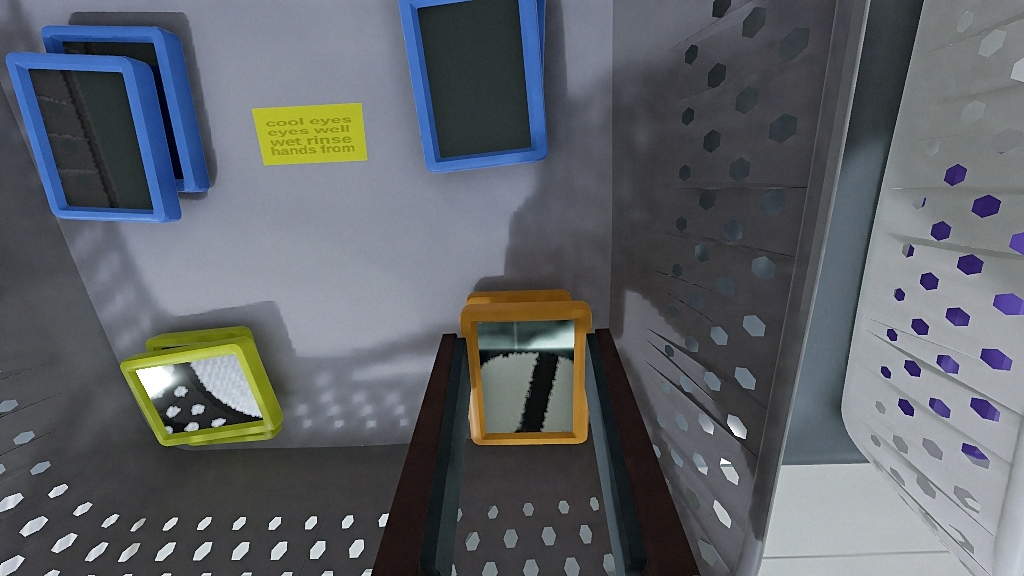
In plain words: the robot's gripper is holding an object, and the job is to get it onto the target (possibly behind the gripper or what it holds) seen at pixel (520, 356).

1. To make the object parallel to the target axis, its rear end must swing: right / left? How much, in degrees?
1° right
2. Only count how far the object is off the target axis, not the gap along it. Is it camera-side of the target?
Yes.
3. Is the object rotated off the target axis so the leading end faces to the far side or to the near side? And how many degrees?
4° to the near side
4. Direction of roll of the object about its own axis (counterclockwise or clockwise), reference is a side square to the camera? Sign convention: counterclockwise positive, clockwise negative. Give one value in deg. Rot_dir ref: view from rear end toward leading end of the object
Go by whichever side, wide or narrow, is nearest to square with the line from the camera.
+1
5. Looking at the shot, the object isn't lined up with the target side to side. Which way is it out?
Right
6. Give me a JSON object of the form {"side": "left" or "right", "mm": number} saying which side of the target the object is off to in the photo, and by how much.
{"side": "right", "mm": 2}
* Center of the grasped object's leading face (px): (527, 370)
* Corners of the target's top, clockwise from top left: (465, 296), (572, 293), (571, 411), (473, 414)
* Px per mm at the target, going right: 2.5
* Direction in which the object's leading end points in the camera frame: [0.03, -0.34, 0.94]
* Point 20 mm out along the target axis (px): (521, 382)
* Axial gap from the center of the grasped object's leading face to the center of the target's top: 0.021 m
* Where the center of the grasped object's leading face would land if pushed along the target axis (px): (525, 345)
